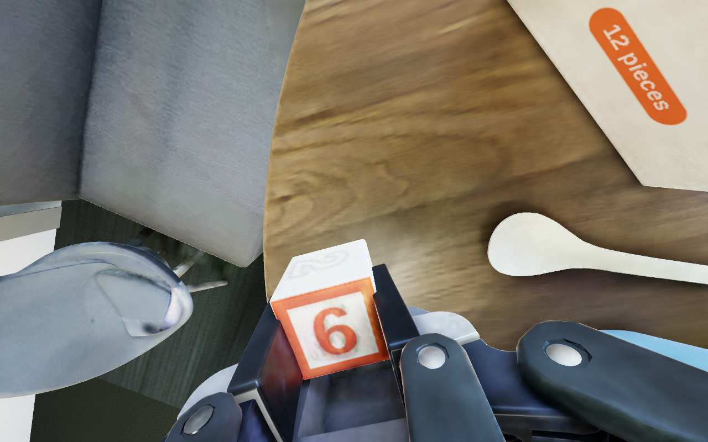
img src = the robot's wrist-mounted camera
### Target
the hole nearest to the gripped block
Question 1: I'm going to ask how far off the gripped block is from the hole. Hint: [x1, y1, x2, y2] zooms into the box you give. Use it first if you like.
[210, 122, 530, 442]
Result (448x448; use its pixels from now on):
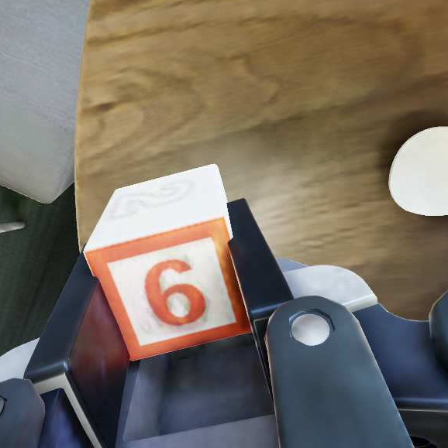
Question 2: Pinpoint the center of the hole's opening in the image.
(209, 349)
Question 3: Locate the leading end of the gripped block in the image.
(193, 299)
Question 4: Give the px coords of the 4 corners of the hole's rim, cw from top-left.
(152, 310), (269, 286), (300, 411), (121, 442)
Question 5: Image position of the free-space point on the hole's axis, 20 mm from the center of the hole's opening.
(186, 275)
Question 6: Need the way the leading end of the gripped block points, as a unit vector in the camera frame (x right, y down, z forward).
[0.26, 0.93, 0.26]
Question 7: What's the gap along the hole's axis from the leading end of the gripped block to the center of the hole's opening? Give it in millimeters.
5.3 mm
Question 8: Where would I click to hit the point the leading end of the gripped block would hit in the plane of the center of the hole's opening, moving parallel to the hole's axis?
(198, 316)
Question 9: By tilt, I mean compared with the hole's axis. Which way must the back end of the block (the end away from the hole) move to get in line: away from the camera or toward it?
Away from the camera
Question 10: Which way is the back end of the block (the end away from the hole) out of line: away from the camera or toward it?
Toward it
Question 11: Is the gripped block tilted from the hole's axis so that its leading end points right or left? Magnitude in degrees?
right, 0.7°
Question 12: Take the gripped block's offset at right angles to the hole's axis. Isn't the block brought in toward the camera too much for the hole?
No
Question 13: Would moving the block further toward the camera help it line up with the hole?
Yes
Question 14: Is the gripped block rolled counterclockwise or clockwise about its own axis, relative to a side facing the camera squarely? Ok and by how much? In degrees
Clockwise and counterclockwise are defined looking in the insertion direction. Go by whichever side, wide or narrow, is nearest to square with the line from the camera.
clockwise, 12.6°
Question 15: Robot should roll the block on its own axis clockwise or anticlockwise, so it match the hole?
clockwise
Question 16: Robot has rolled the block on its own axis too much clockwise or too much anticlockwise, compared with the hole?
anticlockwise
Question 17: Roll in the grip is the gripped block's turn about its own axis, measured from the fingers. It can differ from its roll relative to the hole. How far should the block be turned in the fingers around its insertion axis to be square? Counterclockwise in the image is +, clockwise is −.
2.7°
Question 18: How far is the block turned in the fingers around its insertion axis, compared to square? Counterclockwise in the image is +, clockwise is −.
-2.7°
